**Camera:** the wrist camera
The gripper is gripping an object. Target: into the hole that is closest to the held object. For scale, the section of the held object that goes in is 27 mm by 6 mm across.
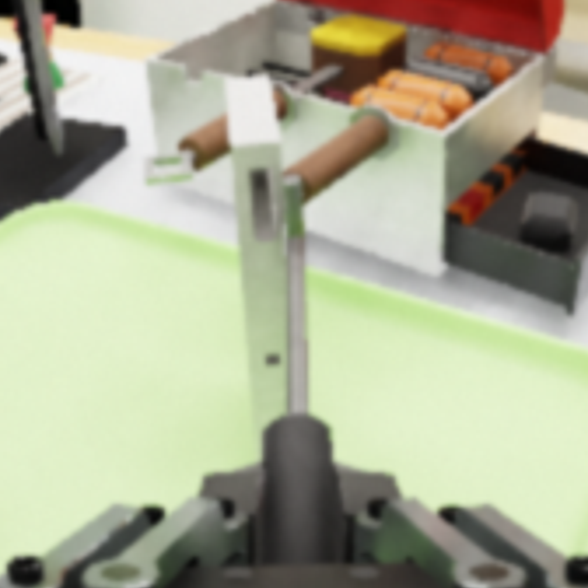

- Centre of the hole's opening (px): (263, 206)
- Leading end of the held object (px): (294, 207)
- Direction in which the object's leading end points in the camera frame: [0.04, -0.64, 0.77]
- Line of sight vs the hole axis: 30°
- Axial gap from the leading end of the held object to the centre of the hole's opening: 3.1 mm
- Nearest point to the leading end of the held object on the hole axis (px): (263, 211)
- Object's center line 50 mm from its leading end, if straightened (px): (310, 295)
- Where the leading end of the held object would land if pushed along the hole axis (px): (293, 203)
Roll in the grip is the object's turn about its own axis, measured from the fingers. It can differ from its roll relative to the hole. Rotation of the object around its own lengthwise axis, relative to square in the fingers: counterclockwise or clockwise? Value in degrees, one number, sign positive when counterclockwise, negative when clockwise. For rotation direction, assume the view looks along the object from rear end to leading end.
4
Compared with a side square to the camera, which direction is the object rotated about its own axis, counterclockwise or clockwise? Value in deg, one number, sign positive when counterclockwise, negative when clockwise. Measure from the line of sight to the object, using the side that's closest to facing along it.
3
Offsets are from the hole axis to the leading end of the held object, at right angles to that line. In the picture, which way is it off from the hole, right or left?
right
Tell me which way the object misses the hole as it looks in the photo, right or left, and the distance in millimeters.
Right, 10.2 millimeters
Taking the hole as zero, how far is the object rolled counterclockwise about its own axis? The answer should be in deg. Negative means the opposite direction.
2
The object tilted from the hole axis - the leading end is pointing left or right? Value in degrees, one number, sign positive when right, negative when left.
5
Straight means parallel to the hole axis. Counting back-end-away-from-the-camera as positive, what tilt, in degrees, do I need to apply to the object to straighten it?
-4 degrees
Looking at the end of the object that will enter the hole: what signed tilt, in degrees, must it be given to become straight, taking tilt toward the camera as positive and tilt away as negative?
-4°
